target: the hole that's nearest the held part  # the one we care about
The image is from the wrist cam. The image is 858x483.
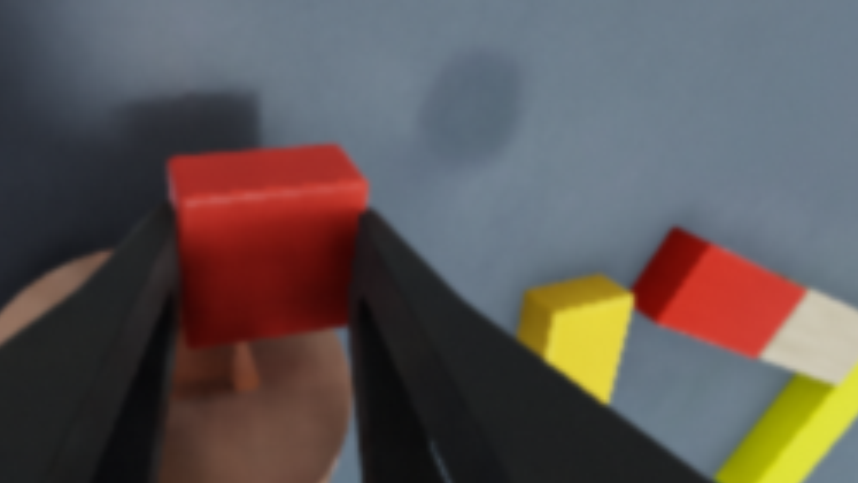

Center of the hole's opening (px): (168, 363)
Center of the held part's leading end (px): (262, 313)
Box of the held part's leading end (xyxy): [174, 279, 353, 354]
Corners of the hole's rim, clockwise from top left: (78, 339), (239, 320), (261, 387), (83, 415)
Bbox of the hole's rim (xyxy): [78, 320, 261, 415]
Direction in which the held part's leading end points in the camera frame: [-0.03, 0.85, 0.53]
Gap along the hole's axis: 14.1 mm
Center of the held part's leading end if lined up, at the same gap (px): (171, 312)
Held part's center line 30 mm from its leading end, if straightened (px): (285, 180)
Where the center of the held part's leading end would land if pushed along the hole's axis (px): (253, 363)
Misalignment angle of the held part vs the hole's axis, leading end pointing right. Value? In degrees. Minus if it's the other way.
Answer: 5.9
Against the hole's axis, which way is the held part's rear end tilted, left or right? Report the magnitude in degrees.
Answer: Left, 5.9 degrees
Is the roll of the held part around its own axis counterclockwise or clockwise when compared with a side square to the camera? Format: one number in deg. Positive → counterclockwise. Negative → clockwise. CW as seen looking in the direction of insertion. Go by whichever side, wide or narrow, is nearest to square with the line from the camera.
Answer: 14.7
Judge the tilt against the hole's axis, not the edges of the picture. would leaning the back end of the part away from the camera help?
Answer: no
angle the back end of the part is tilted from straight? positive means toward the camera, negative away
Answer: -6.0°
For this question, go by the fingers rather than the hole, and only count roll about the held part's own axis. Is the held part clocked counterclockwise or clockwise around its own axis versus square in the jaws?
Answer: Counterclockwise
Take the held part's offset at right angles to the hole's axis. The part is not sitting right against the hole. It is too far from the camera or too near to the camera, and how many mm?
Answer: Too far from the camera, by 2.1 mm.
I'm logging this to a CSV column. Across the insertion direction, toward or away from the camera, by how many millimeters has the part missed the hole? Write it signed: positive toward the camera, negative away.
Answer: -2.1
